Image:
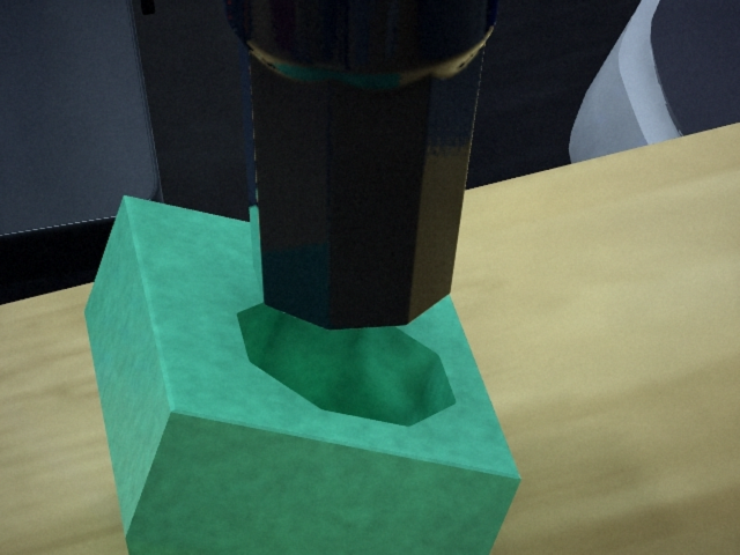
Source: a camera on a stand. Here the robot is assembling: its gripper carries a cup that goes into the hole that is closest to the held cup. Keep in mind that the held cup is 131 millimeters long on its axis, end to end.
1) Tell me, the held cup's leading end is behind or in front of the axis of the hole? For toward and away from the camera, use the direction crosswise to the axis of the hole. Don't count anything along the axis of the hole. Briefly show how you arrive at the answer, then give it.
Leading end at [351, 280], hole at [346, 358]
Gap along the axis ≈ 19.6 mm
Pushed straight in, it lands at [328, 340]
Its miss has a component of 9.6 px away from the viewer
Scale that way ≈ 1.69 px/mm
Offset = 9.6 / 1.69 = 5.7 mm
Answer: Behind
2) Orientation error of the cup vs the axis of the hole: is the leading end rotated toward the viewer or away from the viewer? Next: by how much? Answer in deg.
Away, 6 degrees
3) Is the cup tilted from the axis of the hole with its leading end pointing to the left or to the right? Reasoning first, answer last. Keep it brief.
Leading end at [351, 280]
50 mm back along its center line: [357, 116]
If it were straight, that would be at [412, 121]
The difference has a component of 53.4 px to the left
At about 3.81 px/mm, that's 53.4 / 3.81 = 14.0 mm
Its rear end leans asin(14.0 / 50) = 16° that way, so its leading end points to the right
Answer: Right
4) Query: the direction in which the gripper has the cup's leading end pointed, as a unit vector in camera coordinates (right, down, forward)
[-0.03, 0.86, 0.51]
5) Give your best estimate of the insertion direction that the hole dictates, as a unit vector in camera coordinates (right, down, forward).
[-0.32, 0.84, 0.44]
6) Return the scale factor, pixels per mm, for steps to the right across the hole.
3.7
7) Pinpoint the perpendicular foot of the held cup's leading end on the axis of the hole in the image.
[369, 297]
